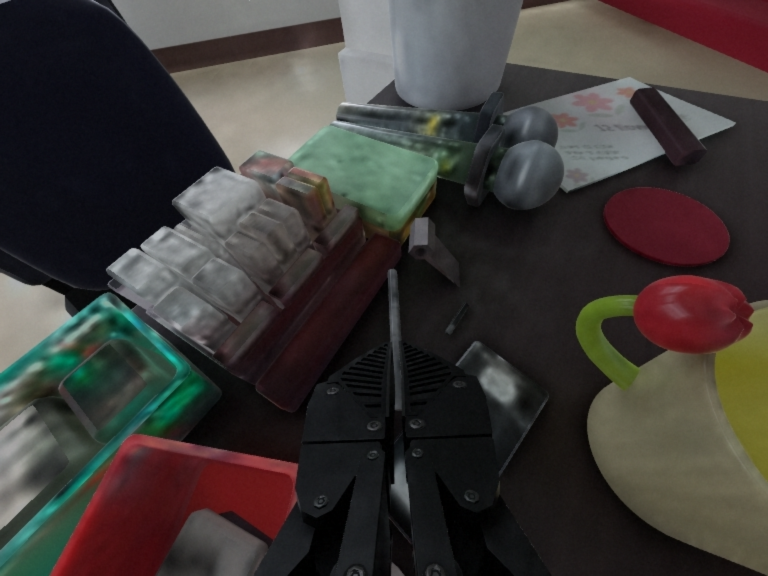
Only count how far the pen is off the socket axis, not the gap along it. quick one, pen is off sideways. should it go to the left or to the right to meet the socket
to the right
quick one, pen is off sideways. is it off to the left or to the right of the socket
to the left
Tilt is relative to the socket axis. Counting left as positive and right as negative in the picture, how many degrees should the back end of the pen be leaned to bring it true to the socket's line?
7°
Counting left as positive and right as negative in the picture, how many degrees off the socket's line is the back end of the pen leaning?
-7°
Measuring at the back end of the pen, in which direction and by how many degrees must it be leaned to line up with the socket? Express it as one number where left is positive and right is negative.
+7°
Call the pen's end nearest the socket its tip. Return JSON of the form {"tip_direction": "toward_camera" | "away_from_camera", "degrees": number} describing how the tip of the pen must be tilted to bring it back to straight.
{"tip_direction": "toward_camera", "degrees": 2}
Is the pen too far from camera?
Yes
